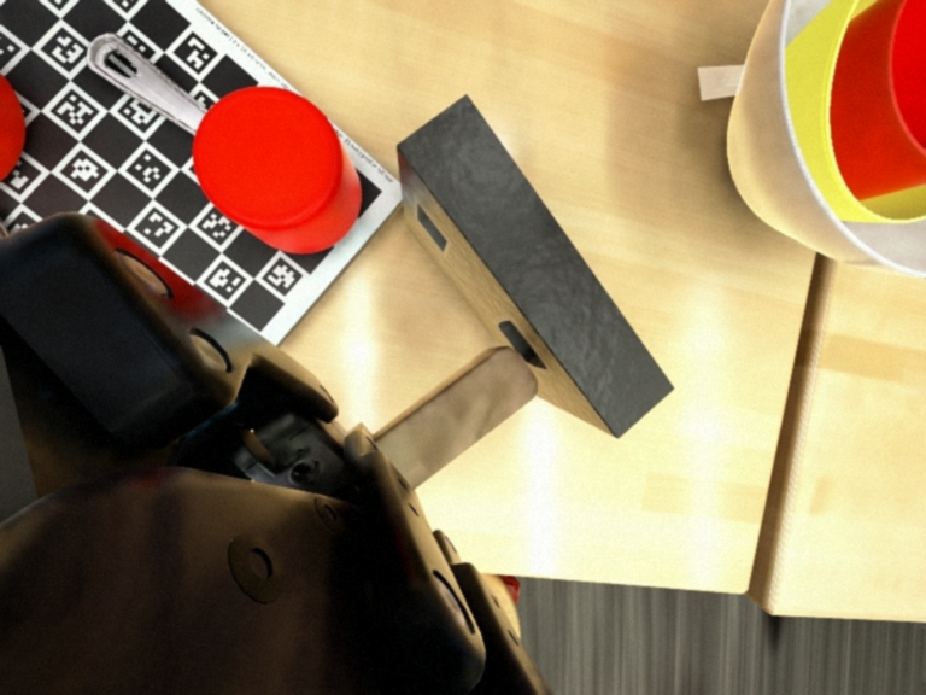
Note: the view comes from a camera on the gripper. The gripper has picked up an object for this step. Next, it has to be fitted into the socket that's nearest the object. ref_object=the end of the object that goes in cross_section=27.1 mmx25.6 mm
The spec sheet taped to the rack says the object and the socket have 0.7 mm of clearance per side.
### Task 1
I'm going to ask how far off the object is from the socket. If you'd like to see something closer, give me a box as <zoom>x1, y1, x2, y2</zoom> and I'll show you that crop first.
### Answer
<zoom>360, 300, 590, 530</zoom>
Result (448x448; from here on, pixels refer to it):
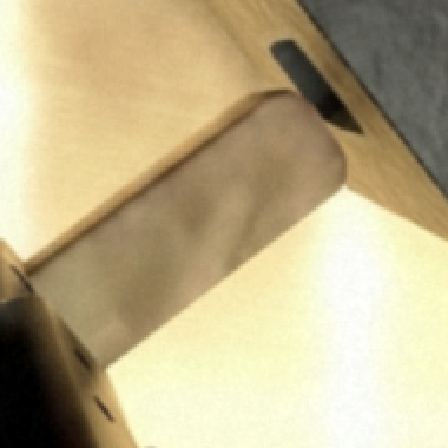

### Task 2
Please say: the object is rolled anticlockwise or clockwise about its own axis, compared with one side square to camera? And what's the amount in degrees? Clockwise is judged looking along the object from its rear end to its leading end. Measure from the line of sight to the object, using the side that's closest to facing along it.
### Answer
18° clockwise

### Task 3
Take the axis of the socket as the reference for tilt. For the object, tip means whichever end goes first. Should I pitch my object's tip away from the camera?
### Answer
No.

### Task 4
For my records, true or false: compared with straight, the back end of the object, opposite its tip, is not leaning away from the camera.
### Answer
True

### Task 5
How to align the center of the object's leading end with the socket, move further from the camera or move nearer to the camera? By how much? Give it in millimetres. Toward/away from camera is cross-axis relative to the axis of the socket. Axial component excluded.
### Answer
Hard to tell from this view: somewhere between 3 mm nearer and 8 mm further. I'd look again from closer, or from another side.
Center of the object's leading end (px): (301, 125)
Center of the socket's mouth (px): (311, 86)
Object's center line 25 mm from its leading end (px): (217, 194)
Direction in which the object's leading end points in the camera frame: [0.76, -0.57, 0.31]
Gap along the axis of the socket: 9 mm
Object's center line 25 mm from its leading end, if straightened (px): (215, 196)
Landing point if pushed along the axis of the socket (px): (331, 100)
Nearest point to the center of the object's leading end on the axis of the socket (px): (282, 109)
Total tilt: 14°
